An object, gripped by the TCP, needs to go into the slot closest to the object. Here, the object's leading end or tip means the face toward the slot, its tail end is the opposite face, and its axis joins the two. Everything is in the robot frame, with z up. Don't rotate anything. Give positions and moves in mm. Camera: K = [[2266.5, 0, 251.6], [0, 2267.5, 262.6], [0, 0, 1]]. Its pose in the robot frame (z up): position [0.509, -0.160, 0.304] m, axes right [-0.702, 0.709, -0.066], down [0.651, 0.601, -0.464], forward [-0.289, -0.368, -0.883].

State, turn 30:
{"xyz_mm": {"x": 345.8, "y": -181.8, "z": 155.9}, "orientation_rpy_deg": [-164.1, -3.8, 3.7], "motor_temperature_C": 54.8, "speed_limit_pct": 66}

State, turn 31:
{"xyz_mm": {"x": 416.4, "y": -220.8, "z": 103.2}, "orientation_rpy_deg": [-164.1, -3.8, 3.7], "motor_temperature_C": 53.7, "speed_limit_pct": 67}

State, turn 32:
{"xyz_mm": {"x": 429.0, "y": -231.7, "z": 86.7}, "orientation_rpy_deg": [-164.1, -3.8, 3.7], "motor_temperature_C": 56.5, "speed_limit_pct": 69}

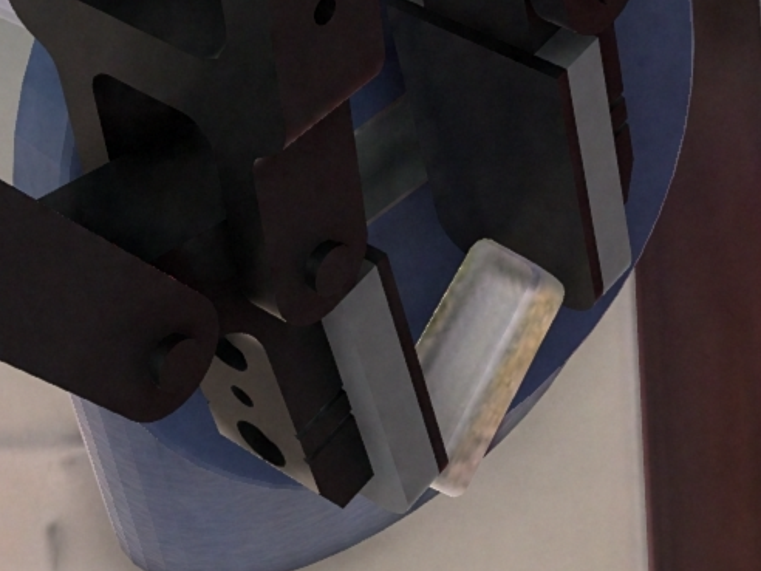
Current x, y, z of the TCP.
{"x": 429.0, "y": -231.7, "z": 86.7}
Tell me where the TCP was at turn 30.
{"x": 345.8, "y": -181.8, "z": 155.9}
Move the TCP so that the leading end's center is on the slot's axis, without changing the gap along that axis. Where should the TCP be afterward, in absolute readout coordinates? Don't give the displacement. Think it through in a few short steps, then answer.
Now at {"x": 429.0, "y": -231.7, "z": 86.7}
Move by {"x": -14.4, "y": -3.8, "z": 9.6}
x: 429.0 - 14.4 = 414.6
y: -231.7 - 3.8 = -235.5
z: 86.7 + 9.6 = 96.3
Answer: {"x": 414.6, "y": -235.5, "z": 96.3}
